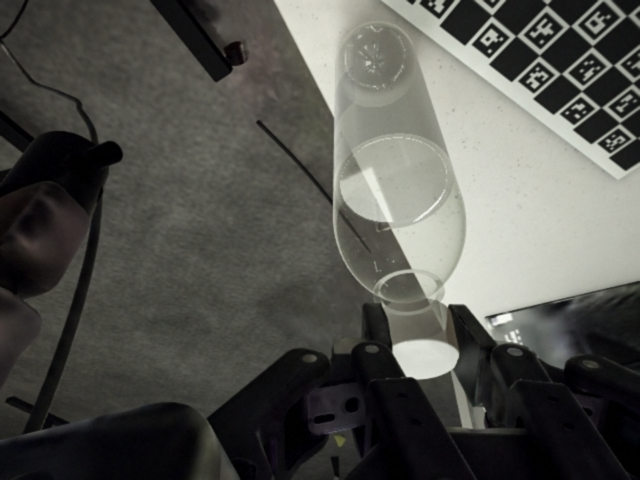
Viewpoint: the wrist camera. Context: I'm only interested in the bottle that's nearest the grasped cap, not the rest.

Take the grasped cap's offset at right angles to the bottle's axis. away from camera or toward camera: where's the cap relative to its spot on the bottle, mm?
toward camera, 19.6 mm
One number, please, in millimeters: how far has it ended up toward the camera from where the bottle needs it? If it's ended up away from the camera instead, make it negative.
+19.6 mm
